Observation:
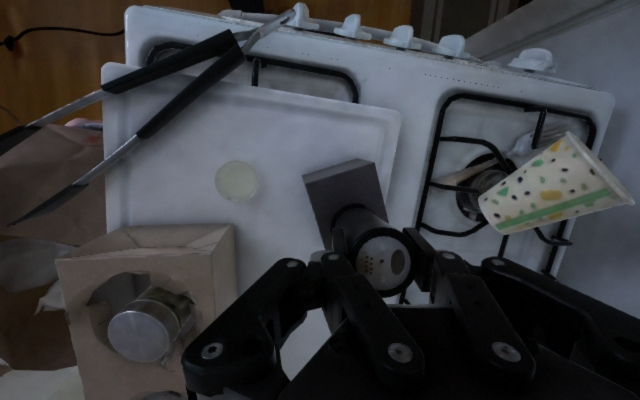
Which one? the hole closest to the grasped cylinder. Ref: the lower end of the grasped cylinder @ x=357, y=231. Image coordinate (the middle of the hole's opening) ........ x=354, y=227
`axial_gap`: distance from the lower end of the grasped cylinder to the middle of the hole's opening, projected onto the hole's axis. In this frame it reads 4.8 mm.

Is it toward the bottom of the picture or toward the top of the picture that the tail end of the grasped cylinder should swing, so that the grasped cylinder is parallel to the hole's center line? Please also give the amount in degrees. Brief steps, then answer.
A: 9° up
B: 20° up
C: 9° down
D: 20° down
Leading end at x=357, y=231
50 mm back along its center line: x=367, y=245
If it were straight, that would be at x=376, y=255
The difference has a component of 10.4 px toward the top of the picture
At about 1.36 px/mm, that's 10.4 / 1.36 = 7.6 mm
Its tail end leans asin(7.6 / 50) = 9° that way, so its leading end points toward the bottom of the picture
Final answer: C
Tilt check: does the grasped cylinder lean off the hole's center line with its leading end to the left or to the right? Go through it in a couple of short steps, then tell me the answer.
Leading end at x=357, y=231
50 mm back along its center line: x=367, y=245
If it were straight, that would be at x=376, y=255
The difference has a component of 9.0 px to the left
At about 1.41 px/mm, that's 9.0 / 1.41 = 6.4 mm
Its tail end leans asin(6.4 / 50) = 7° that way, so its leading end points to the right
Final answer: right
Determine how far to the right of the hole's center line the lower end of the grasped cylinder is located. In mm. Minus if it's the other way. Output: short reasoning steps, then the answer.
Leading end at x=357, y=231, hole at x=354, y=227
Gap along the axis ≈ 4.8 mm
Pushed straight in, it lands at x=356, y=229
Its miss has a component of 1.2 px to the right
Scale that way ≈ 1.09 px/mm
Offset = 1.2 / 1.09 = 1.1 mm
Final answer: 1.1
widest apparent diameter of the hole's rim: 50 px
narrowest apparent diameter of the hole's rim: 46 px
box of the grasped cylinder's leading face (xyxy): [334, 207, 380, 254]
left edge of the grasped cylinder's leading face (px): x=334, y=231
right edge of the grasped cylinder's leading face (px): x=380, y=230
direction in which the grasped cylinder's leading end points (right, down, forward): [0.01, -0.07, 1.00]
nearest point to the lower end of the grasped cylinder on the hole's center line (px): x=356, y=229
